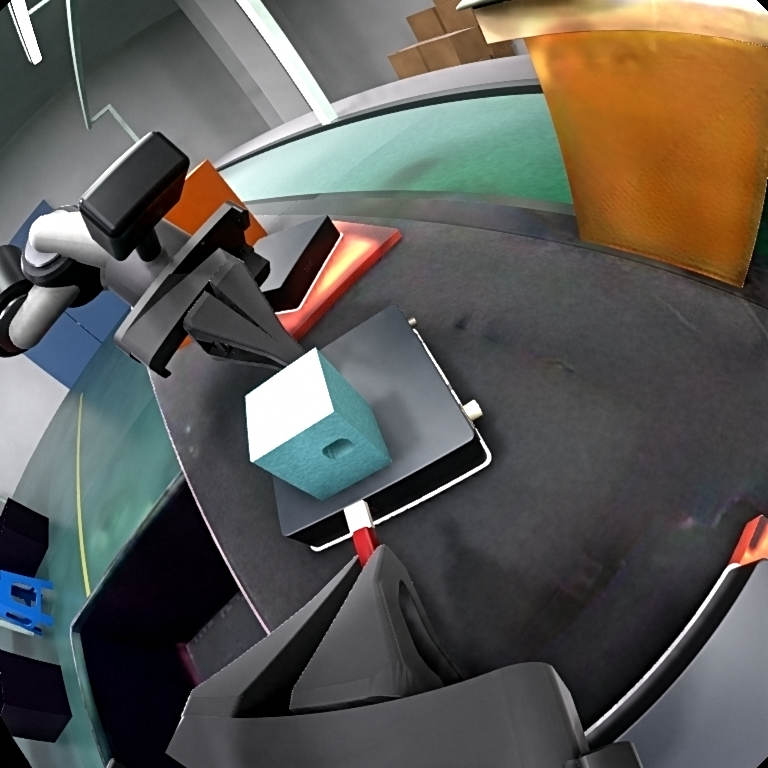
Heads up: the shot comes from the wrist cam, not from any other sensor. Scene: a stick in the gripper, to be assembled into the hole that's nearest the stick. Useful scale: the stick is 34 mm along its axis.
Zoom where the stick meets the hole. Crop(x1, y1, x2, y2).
crop(220, 380, 400, 560)
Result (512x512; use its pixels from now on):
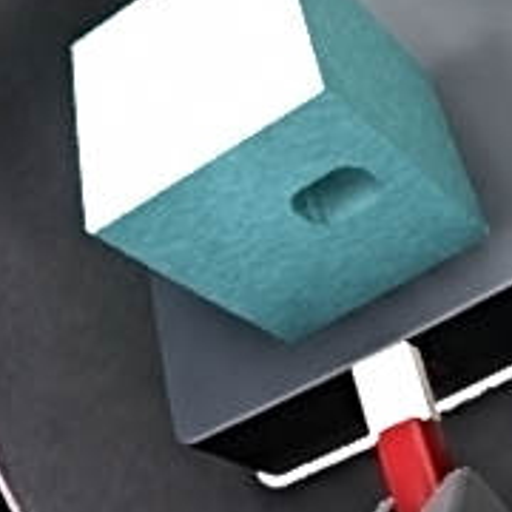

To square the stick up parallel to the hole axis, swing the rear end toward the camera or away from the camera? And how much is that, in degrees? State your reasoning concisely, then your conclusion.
If it were straight, the stick would be seen about 63° from end-on
It's seen about 67° from end-on
Its rear end leans 67 - 63 = 4° away from the camera, so its leading end points toward the camera
Answer: toward, 4°

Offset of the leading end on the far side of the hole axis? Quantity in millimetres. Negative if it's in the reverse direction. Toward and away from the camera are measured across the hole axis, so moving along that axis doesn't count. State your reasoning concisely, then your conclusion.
Leading end at (385, 357), hole at (337, 196)
Gap along the axis ≈ 23.5 mm
Pushed straight in, it lands at (341, 212)
Its miss has a component of 16.5 px away from the camera
Scale that way ≈ 4.2 px/mm
Offset = 16.5 / 4.2 = 3.9 mm
Answer: 3.9
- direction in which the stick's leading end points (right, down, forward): [-0.30, -0.71, 0.64]
